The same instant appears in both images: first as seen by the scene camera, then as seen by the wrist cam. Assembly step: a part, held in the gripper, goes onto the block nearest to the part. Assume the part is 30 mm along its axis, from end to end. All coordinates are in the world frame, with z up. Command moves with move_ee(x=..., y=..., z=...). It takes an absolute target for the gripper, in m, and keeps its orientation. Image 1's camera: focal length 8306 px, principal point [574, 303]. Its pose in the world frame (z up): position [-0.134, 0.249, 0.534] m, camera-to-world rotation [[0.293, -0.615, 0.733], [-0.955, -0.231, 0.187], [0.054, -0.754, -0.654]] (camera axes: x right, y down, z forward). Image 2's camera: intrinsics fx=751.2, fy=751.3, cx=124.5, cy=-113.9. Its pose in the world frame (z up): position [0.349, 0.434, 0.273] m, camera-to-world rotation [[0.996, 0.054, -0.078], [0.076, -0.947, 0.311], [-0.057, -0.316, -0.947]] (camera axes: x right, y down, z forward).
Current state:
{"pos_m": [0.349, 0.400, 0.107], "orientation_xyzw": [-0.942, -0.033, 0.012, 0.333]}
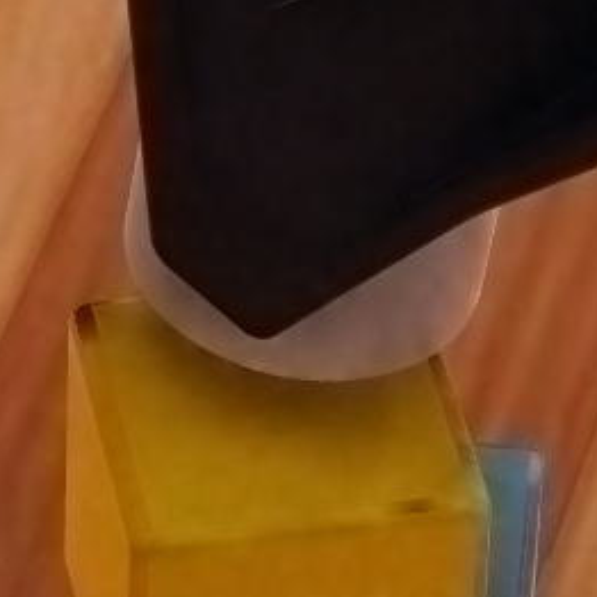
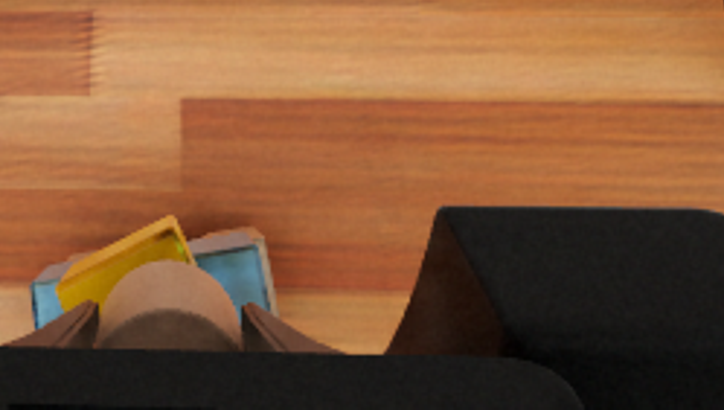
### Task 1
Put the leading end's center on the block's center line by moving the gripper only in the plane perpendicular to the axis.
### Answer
move_ee(x=0.343, y=0.400, z=0.107)
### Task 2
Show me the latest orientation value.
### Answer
[-0.942, -0.033, 0.012, 0.333]
